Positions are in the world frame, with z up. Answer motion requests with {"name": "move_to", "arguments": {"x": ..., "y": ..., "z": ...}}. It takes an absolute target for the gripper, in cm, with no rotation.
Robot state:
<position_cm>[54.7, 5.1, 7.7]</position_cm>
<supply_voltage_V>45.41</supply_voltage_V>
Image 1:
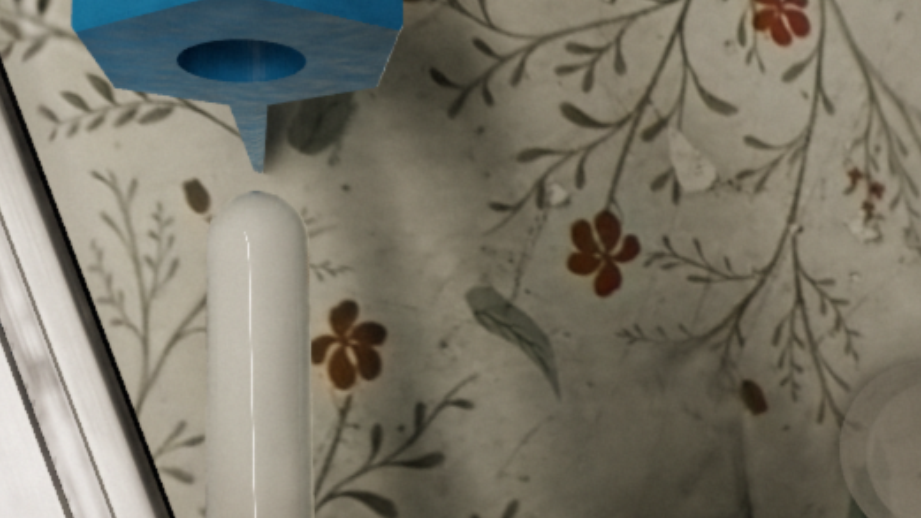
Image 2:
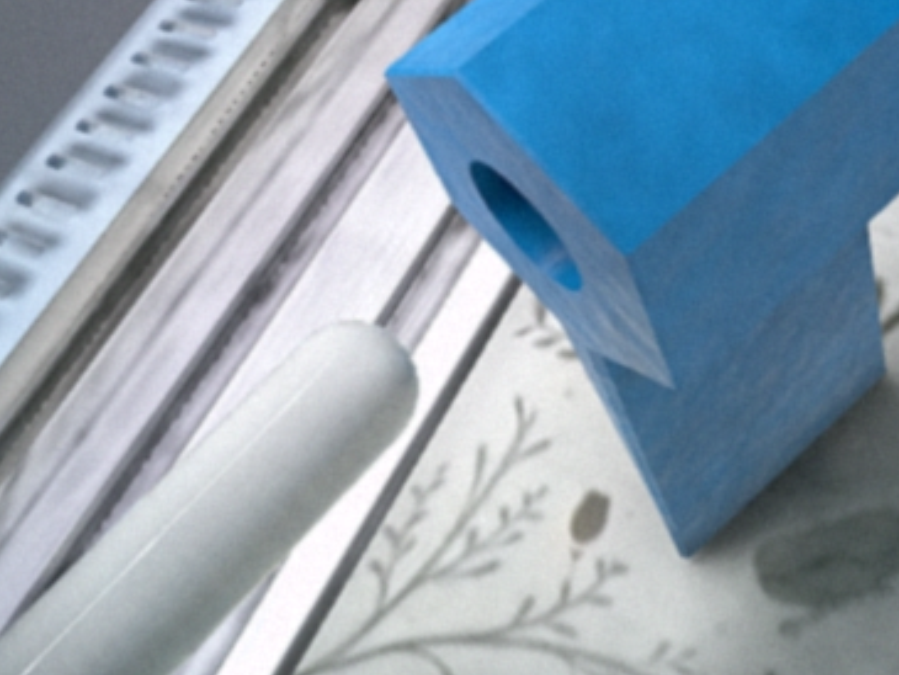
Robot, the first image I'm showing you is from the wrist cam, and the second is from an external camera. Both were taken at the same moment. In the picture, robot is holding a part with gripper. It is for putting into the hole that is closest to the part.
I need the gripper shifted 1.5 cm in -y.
{"name": "move_to", "arguments": {"x": 54.7, "y": 3.6, "z": 7.7}}
